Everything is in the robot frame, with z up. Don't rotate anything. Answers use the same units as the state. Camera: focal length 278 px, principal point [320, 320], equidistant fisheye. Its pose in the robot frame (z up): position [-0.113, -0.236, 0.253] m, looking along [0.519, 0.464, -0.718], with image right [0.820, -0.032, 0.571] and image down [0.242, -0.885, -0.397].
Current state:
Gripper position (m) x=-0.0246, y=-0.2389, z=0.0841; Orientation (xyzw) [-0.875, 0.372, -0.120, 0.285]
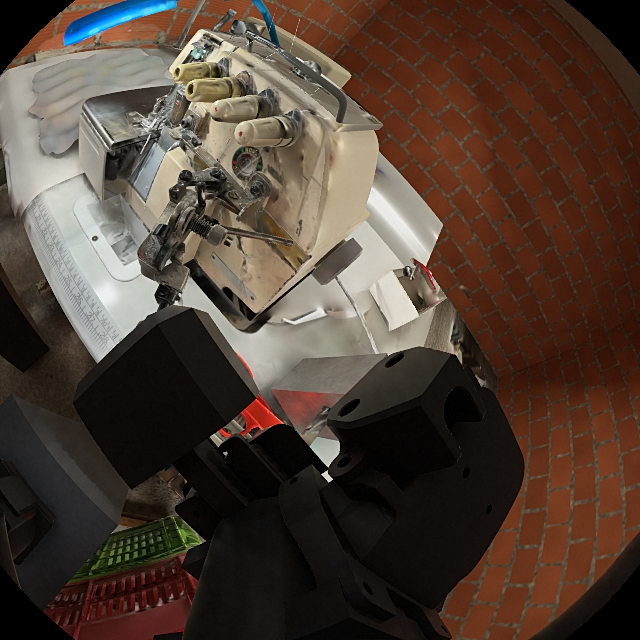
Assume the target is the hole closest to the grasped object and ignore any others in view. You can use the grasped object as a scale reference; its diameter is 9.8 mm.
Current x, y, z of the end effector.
x=-0.0246, y=-0.2389, z=0.0841
